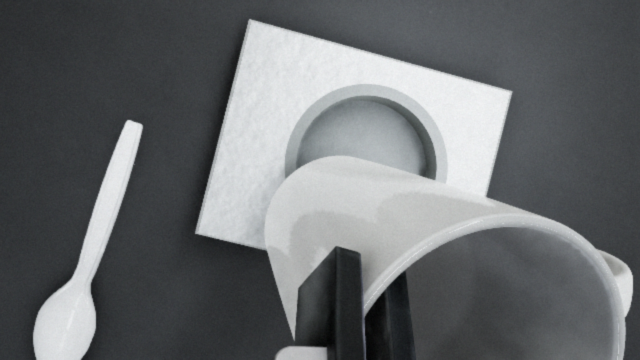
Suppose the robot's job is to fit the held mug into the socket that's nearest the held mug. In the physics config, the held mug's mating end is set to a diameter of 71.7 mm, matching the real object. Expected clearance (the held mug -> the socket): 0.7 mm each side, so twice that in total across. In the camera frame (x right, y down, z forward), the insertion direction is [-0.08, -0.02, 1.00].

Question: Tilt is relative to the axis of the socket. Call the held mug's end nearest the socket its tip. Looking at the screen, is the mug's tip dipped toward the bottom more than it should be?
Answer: No

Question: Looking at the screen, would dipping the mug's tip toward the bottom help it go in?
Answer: Yes

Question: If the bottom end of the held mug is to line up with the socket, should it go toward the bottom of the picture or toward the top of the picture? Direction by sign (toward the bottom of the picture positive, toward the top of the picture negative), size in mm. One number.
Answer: -28.5

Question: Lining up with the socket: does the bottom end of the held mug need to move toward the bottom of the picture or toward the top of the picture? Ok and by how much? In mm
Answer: Up, 28.5 mm

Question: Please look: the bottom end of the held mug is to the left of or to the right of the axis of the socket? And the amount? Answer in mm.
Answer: Left, 18.7 mm

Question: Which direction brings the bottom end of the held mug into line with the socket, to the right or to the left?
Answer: Right

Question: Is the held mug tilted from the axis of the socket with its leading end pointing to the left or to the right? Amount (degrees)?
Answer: Left, 11°

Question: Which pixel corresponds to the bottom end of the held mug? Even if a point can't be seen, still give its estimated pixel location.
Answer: (334, 225)

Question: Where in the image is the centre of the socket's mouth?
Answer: (367, 166)

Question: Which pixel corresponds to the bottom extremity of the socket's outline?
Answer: (367, 237)

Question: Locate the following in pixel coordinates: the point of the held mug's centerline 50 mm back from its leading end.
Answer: (373, 264)

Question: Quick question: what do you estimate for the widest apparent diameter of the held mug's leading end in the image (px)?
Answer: 143 px

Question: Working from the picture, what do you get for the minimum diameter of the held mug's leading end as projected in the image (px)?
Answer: 130 px

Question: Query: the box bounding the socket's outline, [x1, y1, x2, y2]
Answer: [296, 95, 436, 237]

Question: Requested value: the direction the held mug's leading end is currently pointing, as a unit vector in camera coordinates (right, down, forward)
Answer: [-0.27, -0.21, 0.94]

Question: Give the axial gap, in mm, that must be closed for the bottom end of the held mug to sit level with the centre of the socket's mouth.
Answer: Unclear when looking along the axis: about 12 to 40 mm. A look from the side would settle it.

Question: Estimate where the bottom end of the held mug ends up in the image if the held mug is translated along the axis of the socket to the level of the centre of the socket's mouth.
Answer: (331, 222)
